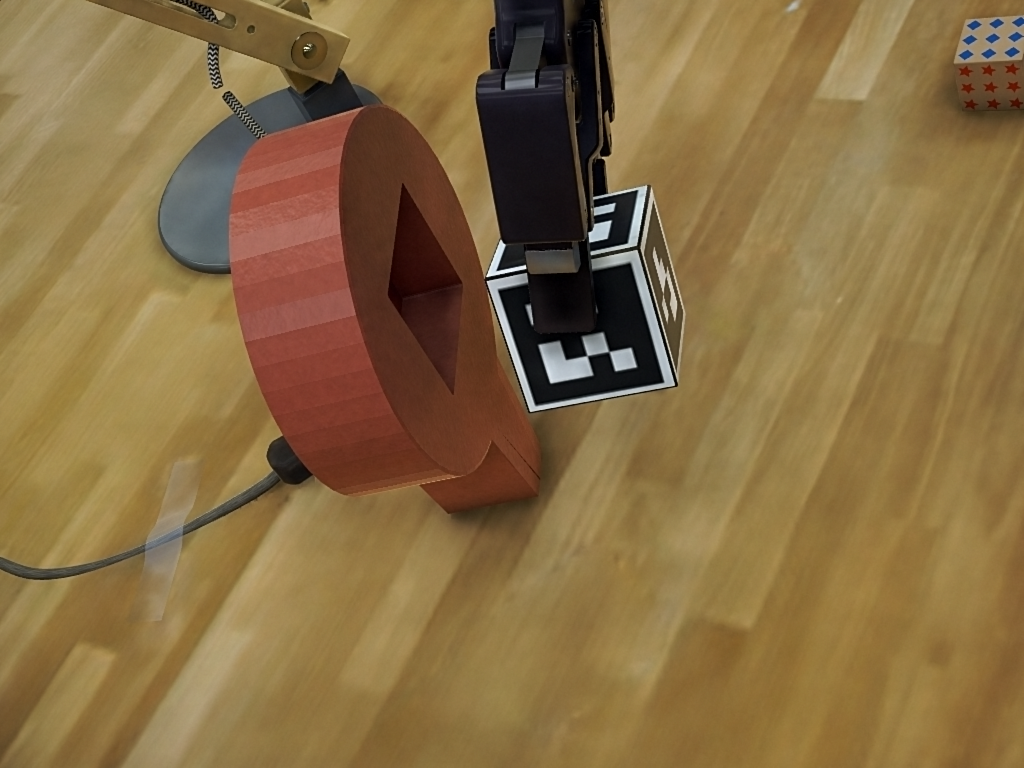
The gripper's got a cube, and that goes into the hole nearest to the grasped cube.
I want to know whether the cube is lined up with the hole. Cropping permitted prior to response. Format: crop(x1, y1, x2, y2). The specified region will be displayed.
crop(280, 0, 790, 510)
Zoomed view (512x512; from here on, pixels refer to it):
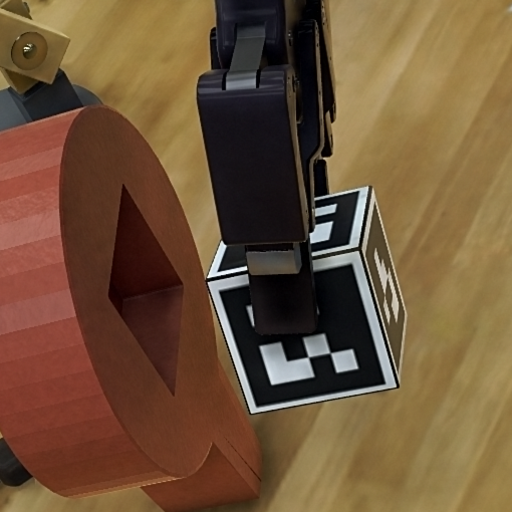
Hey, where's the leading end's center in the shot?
(238, 313)
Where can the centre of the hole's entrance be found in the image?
(148, 290)
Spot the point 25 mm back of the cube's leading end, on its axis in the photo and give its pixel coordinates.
(302, 301)
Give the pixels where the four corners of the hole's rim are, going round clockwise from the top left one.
(122, 182), (183, 285), (174, 397), (107, 296)
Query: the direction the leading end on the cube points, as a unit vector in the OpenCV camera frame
[-0.95, 0.18, 0.27]
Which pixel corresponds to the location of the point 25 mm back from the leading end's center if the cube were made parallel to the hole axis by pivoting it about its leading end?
(301, 298)
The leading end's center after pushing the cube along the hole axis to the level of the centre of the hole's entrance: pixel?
(164, 331)
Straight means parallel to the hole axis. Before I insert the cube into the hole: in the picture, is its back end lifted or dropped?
Dropped
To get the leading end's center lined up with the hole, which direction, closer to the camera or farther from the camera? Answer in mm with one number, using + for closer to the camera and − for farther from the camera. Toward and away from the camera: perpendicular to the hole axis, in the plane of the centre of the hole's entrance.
5.8
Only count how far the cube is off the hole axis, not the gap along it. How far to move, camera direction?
5.8 mm toward the camera.
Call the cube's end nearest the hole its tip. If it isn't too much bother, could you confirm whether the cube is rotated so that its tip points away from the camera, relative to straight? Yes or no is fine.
No
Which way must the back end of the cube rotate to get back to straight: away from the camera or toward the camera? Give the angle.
Toward the camera, 2°
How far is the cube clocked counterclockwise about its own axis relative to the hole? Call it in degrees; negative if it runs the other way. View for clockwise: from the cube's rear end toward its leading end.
-21
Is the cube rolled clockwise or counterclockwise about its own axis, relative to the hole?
clockwise
